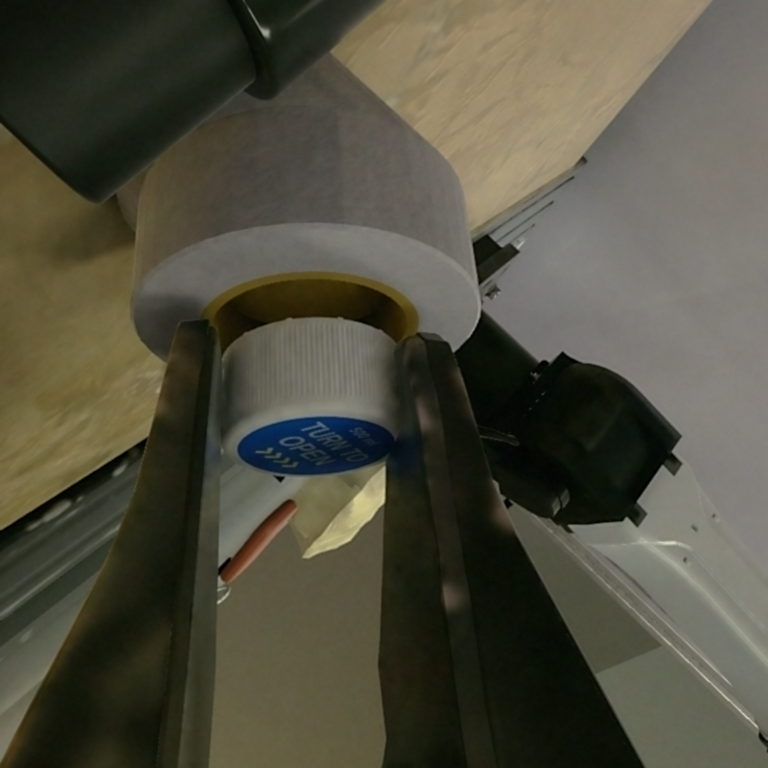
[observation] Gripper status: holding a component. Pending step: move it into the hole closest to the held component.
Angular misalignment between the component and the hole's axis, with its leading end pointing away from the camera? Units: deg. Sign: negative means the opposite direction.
4

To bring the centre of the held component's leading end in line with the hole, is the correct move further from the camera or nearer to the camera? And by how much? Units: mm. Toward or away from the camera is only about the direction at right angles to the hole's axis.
nearer, 6 mm
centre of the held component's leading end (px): [313, 364]
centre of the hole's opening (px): [311, 331]
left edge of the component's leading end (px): [222, 368]
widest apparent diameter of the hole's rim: 196 px
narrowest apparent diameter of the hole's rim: 92 px
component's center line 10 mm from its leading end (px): [315, 418]
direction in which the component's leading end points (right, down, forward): [-0.09, -0.89, 0.45]
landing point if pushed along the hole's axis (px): [312, 348]
